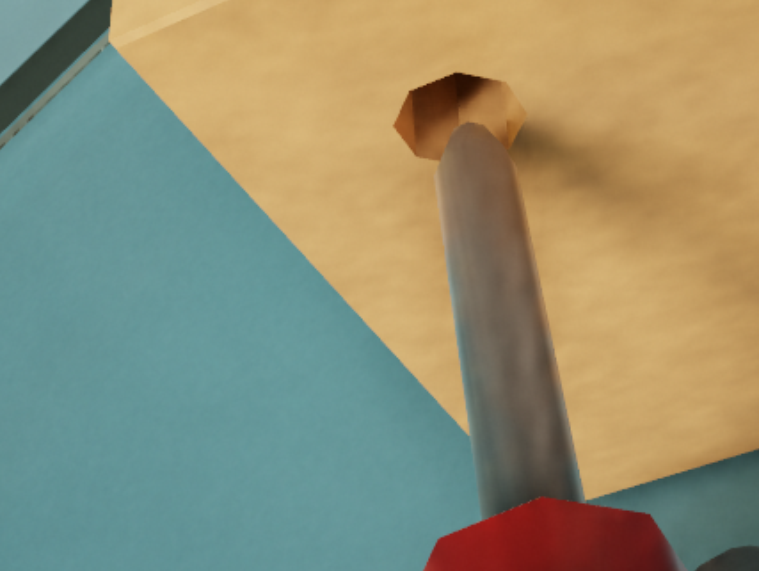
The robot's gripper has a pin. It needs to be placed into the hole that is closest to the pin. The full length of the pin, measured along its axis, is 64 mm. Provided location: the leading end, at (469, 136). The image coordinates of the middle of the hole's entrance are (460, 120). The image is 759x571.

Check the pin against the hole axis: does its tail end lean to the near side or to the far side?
near side
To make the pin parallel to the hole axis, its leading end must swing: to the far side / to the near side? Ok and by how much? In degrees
near side, 11°
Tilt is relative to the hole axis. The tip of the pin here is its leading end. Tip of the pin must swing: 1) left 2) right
2
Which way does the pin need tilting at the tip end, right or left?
Right
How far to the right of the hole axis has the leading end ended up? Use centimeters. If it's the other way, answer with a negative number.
0.05
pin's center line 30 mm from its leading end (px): (526, 467)
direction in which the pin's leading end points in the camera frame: [-0.08, -0.63, 0.77]
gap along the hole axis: 0.15 cm
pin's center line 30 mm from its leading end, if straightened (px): (510, 533)
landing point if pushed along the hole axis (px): (467, 119)
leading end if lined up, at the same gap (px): (461, 136)
